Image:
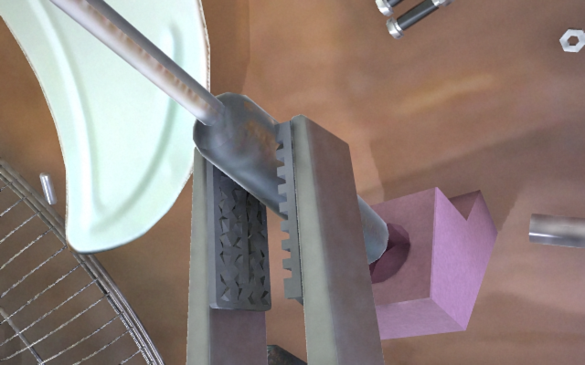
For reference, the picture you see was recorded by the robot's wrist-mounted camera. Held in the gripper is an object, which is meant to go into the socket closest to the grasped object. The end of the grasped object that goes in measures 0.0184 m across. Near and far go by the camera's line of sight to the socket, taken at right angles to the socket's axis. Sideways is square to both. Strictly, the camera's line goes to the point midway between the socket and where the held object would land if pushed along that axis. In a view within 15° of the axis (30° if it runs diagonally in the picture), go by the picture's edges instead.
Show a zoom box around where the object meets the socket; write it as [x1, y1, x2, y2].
[310, 210, 420, 320]
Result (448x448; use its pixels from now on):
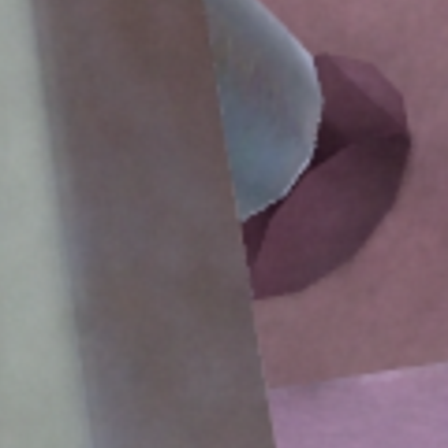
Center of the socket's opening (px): (284, 173)
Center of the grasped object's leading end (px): (231, 132)
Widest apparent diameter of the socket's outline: 279 px
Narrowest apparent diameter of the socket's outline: 200 px
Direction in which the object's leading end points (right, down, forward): [0.52, 0.42, 0.74]
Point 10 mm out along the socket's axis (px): (216, 111)
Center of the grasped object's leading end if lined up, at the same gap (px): (231, 125)
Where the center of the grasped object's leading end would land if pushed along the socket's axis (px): (284, 180)
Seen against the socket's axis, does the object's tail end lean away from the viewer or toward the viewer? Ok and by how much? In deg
Toward, 15 deg
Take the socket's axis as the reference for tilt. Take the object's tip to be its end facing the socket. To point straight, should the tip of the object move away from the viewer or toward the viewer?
toward
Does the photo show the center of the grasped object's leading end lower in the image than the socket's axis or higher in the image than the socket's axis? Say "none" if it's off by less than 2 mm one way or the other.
none
